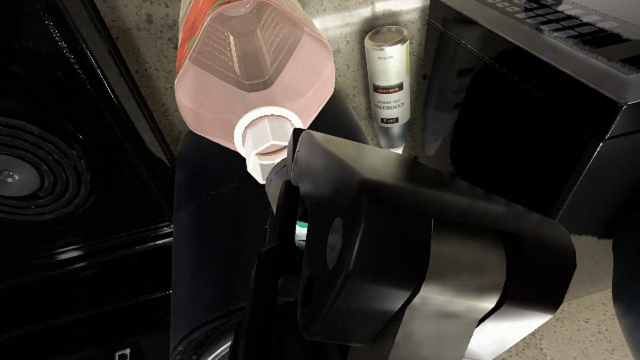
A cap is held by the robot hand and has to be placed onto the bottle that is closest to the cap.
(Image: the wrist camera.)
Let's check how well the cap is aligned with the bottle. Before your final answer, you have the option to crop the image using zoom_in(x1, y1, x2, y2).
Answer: zoom_in(240, 90, 380, 230)
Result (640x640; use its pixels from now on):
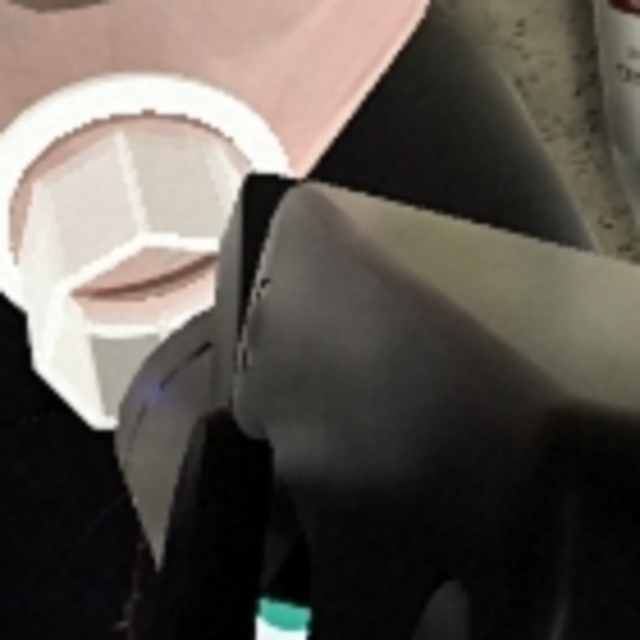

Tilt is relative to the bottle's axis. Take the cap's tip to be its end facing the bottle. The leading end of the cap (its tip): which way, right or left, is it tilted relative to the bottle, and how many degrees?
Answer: Left, 5°

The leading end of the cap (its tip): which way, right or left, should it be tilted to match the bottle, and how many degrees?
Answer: Right, 5°

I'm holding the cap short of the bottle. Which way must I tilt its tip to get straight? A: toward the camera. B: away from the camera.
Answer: B

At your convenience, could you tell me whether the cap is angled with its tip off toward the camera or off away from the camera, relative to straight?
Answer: Toward

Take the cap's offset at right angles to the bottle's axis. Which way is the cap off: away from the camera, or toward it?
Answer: away
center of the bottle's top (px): [169, 339]
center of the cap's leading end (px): [282, 408]
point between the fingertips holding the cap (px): [300, 375]
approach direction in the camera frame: [-0.25, -0.66, 0.71]
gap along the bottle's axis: 8.8 mm
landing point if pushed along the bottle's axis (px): [263, 348]
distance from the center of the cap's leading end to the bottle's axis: 9.4 mm
